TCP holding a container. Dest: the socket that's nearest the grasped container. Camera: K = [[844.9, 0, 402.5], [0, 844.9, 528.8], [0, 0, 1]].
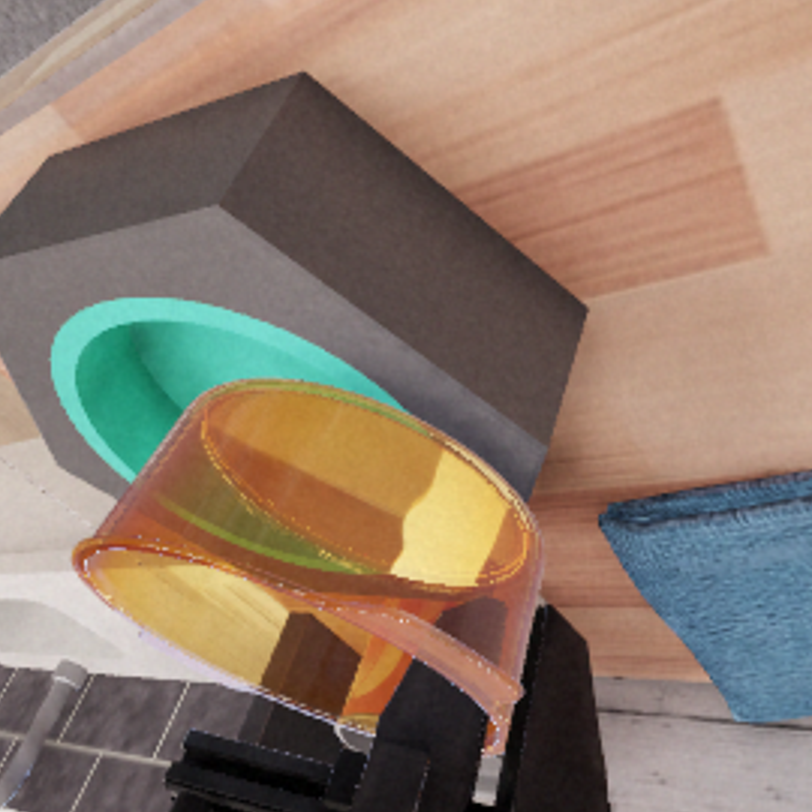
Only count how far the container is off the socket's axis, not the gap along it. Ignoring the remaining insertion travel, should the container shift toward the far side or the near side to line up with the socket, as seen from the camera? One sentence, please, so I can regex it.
It should shift toward the far side.
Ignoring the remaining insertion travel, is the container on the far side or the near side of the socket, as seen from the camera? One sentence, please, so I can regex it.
It is on the near side.
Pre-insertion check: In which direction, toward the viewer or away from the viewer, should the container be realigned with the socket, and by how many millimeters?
Away from the viewer, 14.2 mm
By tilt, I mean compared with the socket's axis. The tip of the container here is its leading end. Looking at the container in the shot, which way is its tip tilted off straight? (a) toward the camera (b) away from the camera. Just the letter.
a
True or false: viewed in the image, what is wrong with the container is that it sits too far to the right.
True
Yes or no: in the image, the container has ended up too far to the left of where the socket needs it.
No
